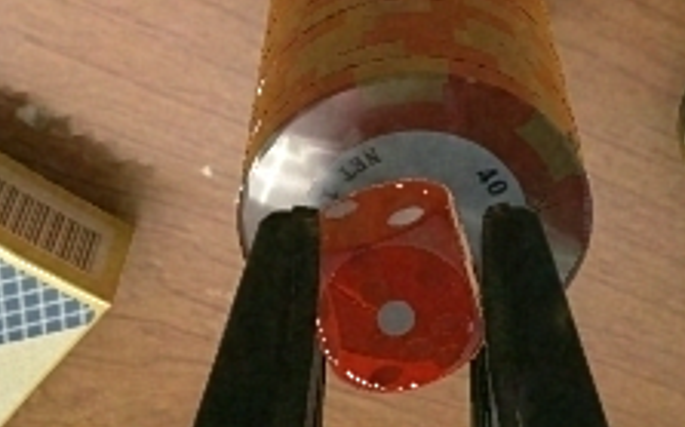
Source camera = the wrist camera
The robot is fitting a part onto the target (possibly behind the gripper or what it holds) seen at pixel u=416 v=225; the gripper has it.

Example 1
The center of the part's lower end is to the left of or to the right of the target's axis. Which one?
left

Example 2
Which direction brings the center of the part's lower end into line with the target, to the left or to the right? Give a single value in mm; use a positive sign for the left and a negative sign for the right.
-2

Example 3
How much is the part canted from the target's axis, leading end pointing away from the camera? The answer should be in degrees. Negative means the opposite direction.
15

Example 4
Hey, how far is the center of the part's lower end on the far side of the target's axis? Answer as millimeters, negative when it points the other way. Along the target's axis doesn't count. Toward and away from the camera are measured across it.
0

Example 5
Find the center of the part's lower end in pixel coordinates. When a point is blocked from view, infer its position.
(394, 250)

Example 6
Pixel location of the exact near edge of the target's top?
(413, 71)

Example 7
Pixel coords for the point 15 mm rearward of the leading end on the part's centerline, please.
(395, 314)

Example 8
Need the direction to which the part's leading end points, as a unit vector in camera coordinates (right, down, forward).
[-0.05, -0.18, 0.98]

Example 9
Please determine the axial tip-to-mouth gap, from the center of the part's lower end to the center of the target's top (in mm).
4 mm

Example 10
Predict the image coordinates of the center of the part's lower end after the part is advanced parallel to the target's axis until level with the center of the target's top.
(393, 226)
